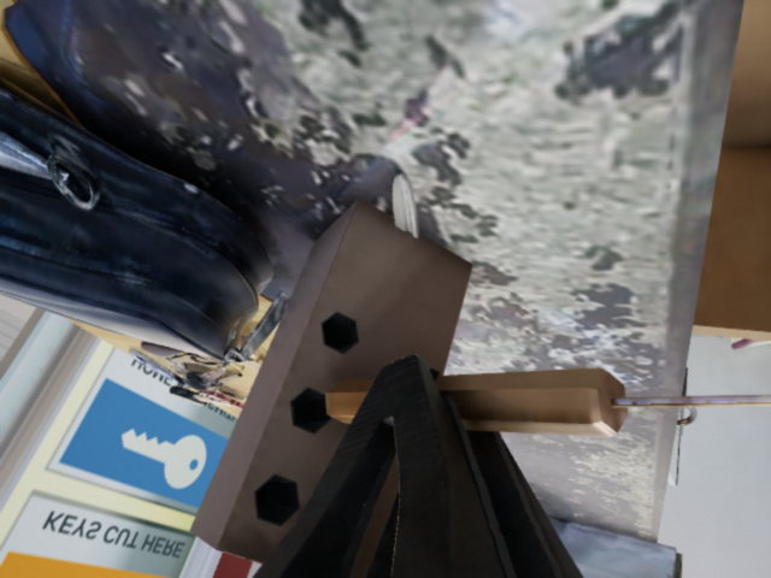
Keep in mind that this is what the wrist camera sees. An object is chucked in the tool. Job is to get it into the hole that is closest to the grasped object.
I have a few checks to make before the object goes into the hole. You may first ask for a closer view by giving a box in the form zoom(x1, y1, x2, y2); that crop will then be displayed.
zoom(250, 340, 380, 470)
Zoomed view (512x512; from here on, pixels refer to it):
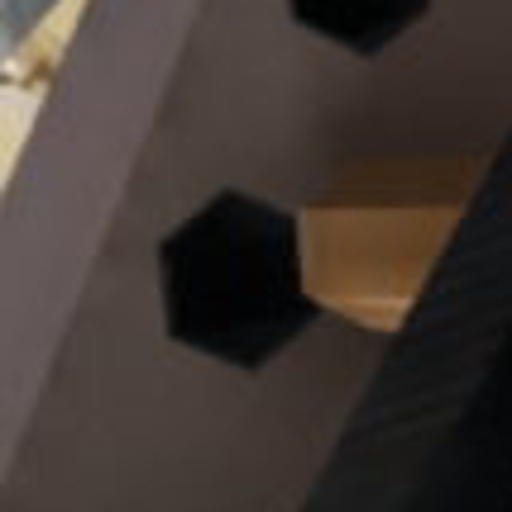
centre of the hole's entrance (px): (240,279)
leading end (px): (351,244)
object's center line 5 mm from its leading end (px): (393,244)
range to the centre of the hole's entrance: 15.7 cm
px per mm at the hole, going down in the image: 14.4
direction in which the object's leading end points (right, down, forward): [-0.62, 0.16, 0.77]
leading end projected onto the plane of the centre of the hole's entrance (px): (301,256)
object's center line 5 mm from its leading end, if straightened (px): (380,237)
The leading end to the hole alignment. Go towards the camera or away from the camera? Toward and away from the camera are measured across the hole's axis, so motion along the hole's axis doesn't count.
towards
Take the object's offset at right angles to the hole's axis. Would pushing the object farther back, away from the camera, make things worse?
Yes
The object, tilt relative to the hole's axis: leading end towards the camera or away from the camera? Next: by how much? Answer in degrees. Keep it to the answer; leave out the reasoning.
10 degrees towards
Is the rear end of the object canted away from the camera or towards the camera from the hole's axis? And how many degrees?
10 degrees away
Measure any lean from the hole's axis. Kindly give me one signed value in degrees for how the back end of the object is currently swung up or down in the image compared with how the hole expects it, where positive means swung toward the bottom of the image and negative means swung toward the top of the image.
+7°
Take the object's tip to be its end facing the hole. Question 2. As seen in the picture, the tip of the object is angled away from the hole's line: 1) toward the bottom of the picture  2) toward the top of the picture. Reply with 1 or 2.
2
